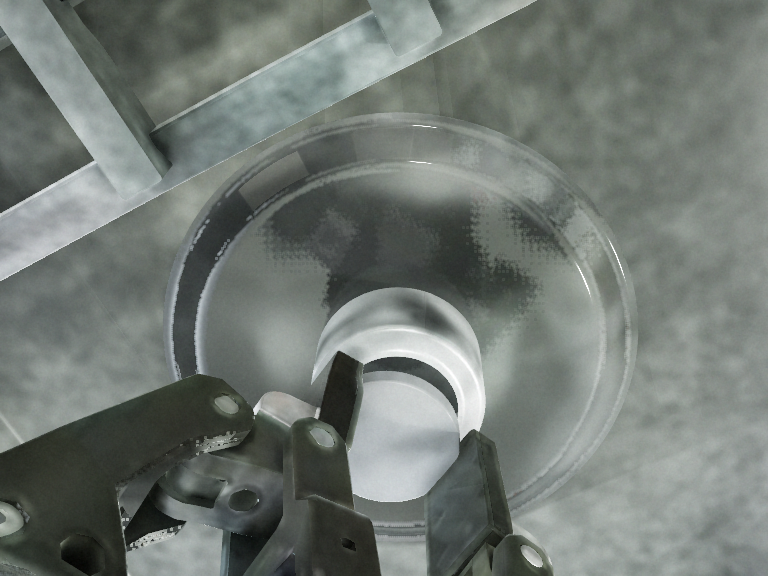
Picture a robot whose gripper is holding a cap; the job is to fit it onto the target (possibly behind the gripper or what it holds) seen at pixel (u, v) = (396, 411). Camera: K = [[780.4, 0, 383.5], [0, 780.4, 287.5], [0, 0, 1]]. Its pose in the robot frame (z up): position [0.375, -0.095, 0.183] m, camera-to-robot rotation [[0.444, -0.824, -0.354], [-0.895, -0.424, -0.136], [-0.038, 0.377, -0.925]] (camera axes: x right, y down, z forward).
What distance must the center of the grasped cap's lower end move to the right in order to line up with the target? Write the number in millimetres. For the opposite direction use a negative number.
1.6
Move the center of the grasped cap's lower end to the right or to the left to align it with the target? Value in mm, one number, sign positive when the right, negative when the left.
1.6
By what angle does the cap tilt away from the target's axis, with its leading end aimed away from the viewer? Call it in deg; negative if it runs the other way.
-1.3
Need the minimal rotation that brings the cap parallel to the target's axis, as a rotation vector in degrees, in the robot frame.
[1, 2, 0]
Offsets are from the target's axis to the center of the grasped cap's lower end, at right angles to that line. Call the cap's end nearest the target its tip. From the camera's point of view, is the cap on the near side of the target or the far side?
The far side.
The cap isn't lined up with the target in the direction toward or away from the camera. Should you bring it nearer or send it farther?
Nearer
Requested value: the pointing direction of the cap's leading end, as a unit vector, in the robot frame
[0.03, -0.01, -1.00]
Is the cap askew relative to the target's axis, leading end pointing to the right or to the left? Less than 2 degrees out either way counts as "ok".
ok
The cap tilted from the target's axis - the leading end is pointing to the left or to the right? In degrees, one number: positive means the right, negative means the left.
1.4
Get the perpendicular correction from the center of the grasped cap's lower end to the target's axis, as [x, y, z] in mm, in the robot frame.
[2.9, -0.4, 0.0]
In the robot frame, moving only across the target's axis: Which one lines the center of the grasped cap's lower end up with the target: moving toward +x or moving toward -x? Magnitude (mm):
2.9 mm +x
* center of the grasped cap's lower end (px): (388, 431)
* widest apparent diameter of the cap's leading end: 141 px
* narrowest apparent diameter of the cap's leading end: 119 px
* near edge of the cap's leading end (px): (391, 369)
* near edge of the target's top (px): (399, 352)
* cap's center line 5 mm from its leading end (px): (387, 443)
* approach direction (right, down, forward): [0.04, -0.38, 0.93]
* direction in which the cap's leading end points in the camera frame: [0.06, -0.40, 0.92]
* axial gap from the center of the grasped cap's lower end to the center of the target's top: 5.3 mm
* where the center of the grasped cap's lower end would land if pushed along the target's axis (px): (389, 419)
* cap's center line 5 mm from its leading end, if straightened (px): (387, 442)
